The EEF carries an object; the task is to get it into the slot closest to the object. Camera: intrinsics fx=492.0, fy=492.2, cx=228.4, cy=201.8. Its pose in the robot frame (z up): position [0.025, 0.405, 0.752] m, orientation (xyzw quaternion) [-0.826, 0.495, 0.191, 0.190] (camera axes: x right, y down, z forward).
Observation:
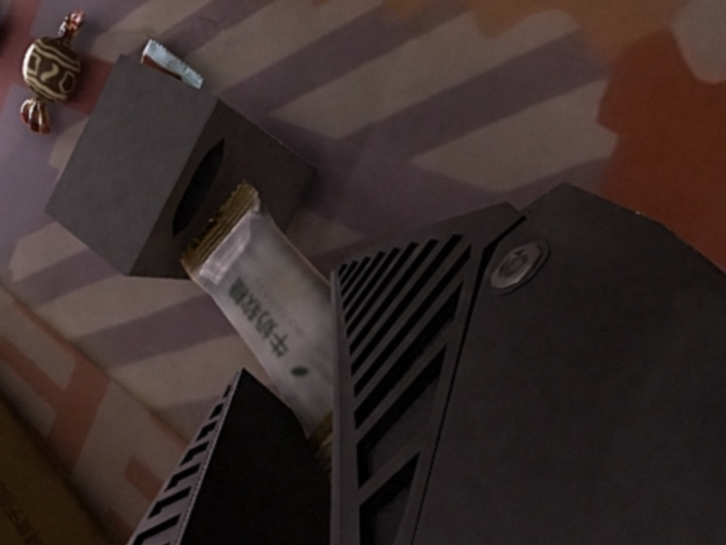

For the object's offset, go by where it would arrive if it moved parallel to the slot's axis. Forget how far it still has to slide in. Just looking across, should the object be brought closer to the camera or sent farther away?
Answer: closer
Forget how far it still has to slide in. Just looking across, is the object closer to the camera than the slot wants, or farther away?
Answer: farther away
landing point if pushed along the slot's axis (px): [197, 211]
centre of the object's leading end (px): [210, 219]
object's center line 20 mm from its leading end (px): [260, 279]
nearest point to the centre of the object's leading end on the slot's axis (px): [212, 196]
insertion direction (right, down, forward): [-0.75, -0.44, 0.50]
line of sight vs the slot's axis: 56 deg
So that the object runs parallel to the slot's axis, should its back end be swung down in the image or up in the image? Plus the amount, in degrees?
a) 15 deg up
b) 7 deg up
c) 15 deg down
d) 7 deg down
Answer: a
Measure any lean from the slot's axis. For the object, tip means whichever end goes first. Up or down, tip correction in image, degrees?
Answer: Down 15°
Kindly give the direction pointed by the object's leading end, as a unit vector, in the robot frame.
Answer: [0.24, 0.96, -0.13]
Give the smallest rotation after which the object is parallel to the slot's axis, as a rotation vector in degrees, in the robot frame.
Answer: [7, 0, 14]
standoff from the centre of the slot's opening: 0.4 cm
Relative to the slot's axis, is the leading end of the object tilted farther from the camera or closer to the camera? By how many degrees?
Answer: 5 deg farther
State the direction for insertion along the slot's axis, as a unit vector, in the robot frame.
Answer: [0.00, 1.00, 0.00]
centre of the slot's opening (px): [199, 188]
